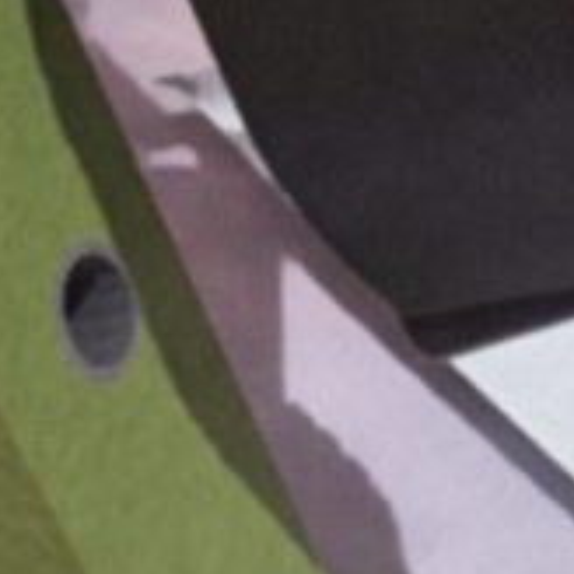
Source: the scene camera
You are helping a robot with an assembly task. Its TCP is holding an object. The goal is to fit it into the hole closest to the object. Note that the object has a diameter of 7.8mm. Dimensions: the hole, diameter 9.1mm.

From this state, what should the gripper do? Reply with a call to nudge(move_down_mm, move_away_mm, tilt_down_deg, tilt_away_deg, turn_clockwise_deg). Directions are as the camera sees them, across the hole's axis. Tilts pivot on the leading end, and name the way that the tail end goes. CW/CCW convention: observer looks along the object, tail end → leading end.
nudge(-4.0, -7.5, 9, 8, 0)

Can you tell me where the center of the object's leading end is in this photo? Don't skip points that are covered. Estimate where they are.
[421, 315]

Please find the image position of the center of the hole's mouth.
[99, 311]

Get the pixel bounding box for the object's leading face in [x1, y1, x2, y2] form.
[389, 266, 452, 364]

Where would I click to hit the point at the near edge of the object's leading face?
[393, 321]

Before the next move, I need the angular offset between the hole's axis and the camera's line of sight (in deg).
55 deg

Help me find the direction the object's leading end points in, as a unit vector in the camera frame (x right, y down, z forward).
[-0.83, 0.29, 0.48]

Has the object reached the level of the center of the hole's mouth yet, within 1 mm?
no

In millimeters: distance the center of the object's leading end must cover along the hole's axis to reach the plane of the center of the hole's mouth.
24.0 mm

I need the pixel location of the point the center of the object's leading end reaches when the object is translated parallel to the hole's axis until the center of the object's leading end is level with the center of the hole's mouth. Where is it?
[159, 353]
